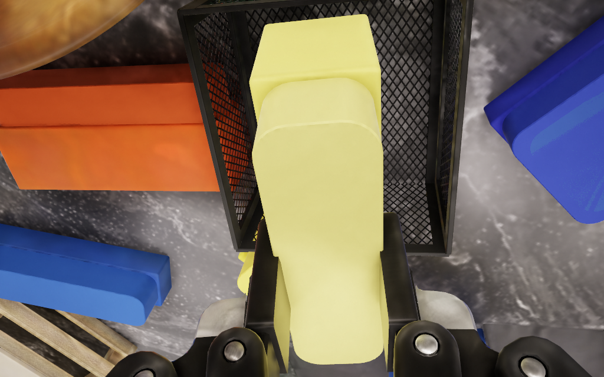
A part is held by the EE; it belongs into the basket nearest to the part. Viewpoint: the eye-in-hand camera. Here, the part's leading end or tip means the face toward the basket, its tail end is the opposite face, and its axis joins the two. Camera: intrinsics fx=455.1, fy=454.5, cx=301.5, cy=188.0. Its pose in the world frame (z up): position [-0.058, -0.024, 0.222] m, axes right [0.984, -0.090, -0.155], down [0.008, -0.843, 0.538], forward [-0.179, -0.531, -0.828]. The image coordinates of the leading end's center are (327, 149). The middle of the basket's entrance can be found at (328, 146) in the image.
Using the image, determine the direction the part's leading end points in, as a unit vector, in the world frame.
[-0.11, 0.11, -0.99]
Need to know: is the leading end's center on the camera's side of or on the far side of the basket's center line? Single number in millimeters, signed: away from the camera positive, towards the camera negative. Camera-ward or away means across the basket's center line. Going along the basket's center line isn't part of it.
-5
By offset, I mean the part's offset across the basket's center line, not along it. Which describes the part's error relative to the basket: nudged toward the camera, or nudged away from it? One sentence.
It's nudged toward the camera.
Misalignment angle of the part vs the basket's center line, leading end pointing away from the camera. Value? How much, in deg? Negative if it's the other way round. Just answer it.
-5
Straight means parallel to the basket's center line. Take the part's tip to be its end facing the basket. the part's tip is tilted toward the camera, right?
yes
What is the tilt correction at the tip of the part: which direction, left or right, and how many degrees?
Right, 8°
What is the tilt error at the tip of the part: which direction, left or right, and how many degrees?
Left, 8°
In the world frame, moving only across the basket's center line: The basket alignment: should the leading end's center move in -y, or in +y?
-y
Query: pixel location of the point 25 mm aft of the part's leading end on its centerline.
(328, 193)
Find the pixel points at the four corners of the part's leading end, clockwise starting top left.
(263, 23), (367, 12), (373, 239), (299, 243)
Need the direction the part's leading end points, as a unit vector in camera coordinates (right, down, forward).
[0.03, -0.63, 0.78]
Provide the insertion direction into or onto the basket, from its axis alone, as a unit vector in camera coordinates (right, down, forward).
[0.16, -0.54, 0.83]
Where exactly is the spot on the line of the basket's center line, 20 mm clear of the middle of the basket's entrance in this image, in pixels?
(322, 172)
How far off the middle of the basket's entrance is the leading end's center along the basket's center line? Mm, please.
12 mm
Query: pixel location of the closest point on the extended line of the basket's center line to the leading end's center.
(325, 161)
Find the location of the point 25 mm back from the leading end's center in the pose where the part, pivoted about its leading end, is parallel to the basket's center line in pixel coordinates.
(318, 186)
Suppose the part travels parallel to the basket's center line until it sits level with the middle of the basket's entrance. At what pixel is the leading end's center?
(330, 135)
